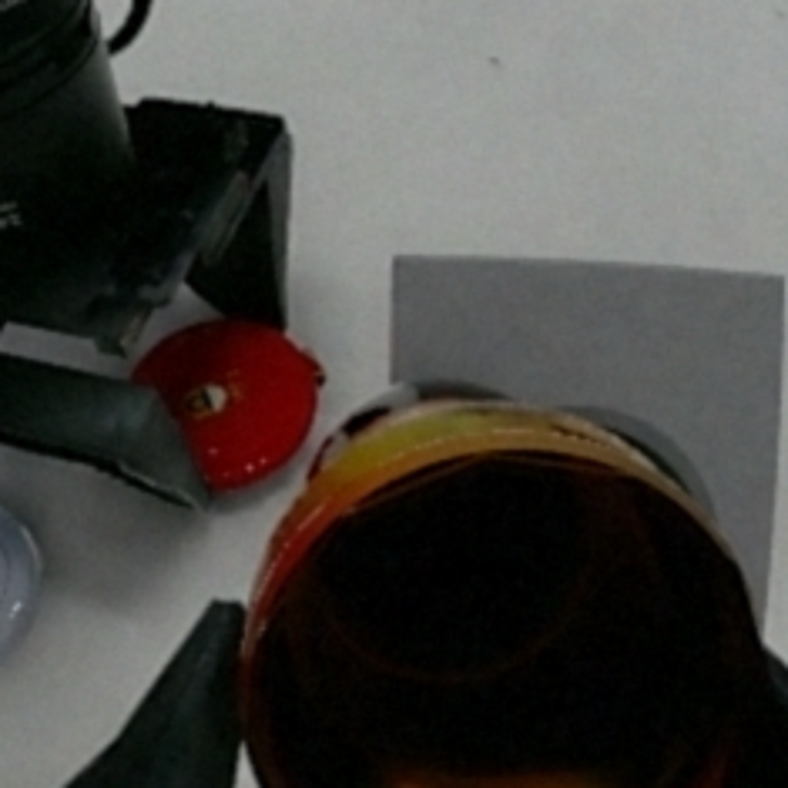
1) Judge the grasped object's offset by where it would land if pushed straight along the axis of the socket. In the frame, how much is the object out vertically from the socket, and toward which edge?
13.2 mm, toward the top edge

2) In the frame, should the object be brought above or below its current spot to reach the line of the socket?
Below

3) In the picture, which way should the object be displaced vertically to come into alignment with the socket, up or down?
Down

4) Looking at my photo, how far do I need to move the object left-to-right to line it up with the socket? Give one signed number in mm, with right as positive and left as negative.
+36.6 mm

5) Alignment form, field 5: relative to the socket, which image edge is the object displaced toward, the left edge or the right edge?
Left edge

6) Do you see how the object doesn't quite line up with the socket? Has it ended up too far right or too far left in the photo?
It's ended up too far left.
